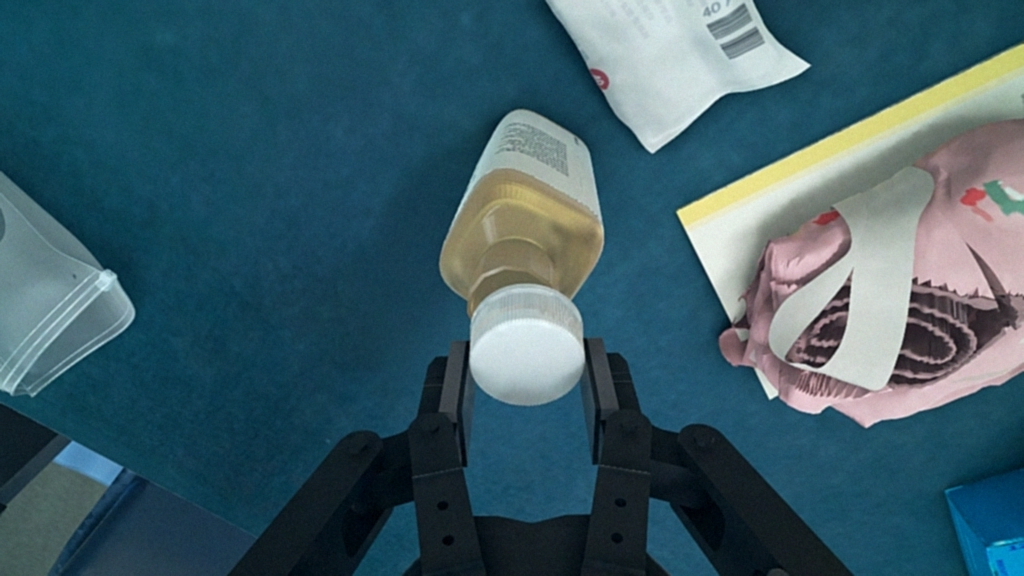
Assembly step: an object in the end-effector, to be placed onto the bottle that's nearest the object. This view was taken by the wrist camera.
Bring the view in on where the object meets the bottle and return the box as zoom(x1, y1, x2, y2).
zoom(460, 210, 660, 410)
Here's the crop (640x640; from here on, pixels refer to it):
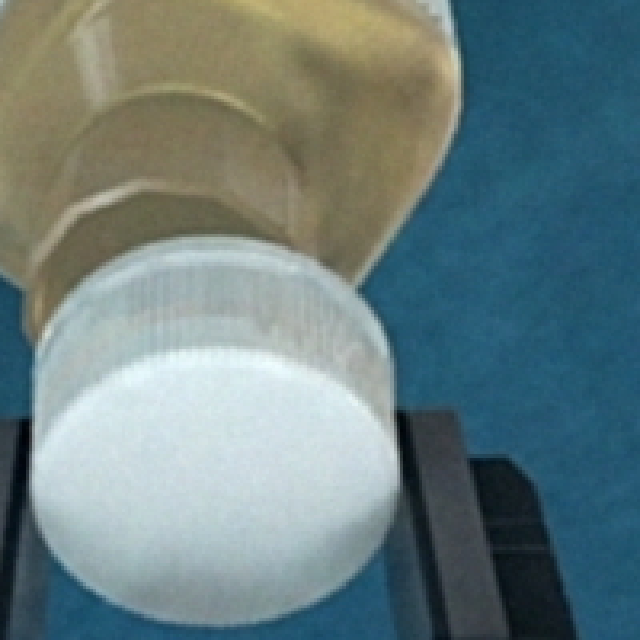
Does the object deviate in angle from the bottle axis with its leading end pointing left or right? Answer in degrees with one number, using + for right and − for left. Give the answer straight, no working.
-4
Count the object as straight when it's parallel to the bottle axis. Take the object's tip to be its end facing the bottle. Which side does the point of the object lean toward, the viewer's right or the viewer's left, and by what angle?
The viewer's left, 4°
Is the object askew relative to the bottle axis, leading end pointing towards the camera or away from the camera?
Towards
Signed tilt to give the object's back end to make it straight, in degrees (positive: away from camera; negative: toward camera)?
-5°
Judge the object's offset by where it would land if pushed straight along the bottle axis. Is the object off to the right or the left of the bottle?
It's off to the right.
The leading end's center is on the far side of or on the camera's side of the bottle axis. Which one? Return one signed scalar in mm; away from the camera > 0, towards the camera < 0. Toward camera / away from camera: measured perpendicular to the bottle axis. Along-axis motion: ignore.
3.7
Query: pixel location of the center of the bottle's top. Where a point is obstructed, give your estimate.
(168, 311)
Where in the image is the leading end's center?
(212, 383)
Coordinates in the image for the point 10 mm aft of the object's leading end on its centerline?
(213, 444)
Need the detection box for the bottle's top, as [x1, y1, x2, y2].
[22, 179, 316, 434]
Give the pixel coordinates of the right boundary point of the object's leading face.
(390, 395)
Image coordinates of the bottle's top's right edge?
(316, 327)
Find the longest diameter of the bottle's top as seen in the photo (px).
294
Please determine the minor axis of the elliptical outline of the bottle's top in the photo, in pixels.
253
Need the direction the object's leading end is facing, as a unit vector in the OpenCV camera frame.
[0.01, -0.56, 0.83]
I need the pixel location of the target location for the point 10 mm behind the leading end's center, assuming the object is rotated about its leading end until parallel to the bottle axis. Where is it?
(207, 437)
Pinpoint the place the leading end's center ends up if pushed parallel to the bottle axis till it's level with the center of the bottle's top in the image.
(215, 345)
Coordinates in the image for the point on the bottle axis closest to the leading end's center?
(163, 348)
